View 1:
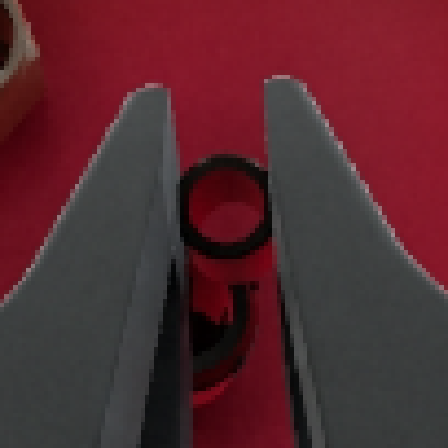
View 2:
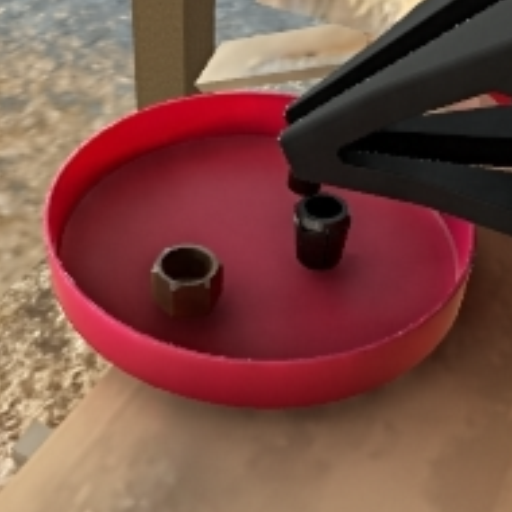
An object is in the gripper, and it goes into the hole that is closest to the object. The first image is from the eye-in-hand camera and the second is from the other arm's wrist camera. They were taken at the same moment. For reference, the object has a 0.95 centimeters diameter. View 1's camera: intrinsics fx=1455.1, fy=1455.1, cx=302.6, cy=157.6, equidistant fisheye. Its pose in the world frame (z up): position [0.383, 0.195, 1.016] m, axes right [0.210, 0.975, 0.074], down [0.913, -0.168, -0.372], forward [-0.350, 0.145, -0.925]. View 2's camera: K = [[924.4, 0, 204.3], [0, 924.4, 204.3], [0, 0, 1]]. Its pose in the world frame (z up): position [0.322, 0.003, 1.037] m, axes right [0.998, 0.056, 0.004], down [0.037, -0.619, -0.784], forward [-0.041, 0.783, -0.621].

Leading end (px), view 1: [234, 235]
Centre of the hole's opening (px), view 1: [179, 306]
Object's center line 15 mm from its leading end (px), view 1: [226, 205]
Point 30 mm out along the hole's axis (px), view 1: [177, 200]
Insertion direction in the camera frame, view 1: [-0.07, 0.37, 0.93]
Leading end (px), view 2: [303, 185]
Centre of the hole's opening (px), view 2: [323, 207]
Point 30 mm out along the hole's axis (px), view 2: [333, 114]
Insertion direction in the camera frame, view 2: [0.00, 0.78, 0.62]
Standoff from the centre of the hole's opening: 2 mm
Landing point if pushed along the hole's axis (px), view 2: [302, 192]
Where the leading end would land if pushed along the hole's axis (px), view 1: [233, 243]
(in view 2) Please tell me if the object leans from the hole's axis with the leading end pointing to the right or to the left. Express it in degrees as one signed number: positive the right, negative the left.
-8
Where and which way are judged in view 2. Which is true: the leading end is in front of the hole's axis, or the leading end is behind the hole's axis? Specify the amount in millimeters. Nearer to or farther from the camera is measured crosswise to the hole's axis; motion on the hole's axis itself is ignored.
Behind, 6 mm
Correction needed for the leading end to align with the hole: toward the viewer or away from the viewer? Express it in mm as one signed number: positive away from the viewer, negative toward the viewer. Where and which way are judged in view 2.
-6
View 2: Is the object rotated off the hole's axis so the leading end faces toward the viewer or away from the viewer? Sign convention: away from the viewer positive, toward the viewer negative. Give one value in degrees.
5
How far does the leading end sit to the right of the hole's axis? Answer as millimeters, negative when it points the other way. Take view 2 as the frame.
-6
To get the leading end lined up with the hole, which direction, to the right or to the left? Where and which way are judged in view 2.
Right
